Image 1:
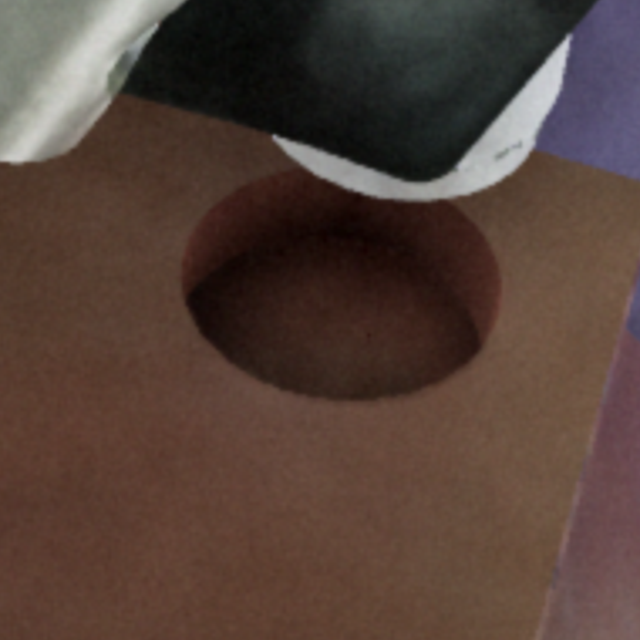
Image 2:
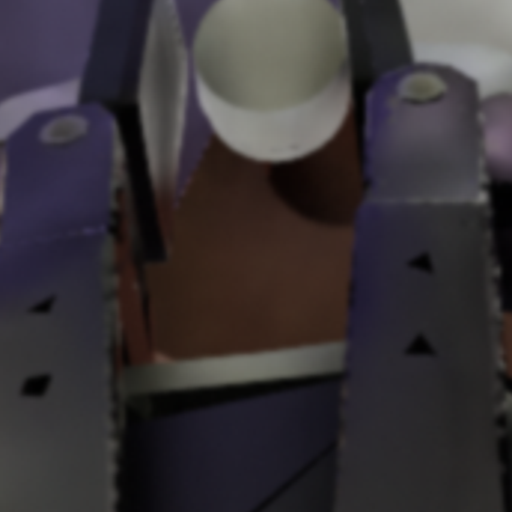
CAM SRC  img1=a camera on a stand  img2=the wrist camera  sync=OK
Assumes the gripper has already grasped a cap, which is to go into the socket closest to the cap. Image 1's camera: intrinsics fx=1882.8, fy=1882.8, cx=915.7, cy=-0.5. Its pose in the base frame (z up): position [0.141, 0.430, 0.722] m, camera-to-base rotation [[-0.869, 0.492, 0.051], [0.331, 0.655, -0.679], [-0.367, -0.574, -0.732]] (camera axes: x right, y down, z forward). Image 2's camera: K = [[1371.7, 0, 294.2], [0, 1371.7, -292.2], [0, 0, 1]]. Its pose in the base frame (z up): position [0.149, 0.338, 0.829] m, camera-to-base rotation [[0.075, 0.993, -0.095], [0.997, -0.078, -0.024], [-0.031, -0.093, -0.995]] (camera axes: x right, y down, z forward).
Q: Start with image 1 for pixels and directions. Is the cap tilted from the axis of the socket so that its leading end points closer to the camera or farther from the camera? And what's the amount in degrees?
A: 0 degrees
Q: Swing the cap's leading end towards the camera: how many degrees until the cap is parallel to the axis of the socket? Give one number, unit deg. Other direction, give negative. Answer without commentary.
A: 0
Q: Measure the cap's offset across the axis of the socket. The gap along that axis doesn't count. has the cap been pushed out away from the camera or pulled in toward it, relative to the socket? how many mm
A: pushed out away from the camera, 9 mm
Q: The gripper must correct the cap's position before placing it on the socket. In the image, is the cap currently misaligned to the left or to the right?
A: To the right
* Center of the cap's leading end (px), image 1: [403, 102]
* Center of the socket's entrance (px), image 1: [346, 276]
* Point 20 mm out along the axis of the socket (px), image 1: [389, 80]
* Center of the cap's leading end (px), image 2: [278, 95]
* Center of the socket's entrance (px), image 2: [342, 150]
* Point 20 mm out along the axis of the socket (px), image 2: [334, 73]
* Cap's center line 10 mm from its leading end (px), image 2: [272, 56]
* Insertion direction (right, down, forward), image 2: [0.07, 0.74, 0.67]
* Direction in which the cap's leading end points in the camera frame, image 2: [0.08, 0.73, 0.68]
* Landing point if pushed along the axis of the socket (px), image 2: [283, 131]
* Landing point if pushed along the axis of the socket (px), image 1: [382, 193]
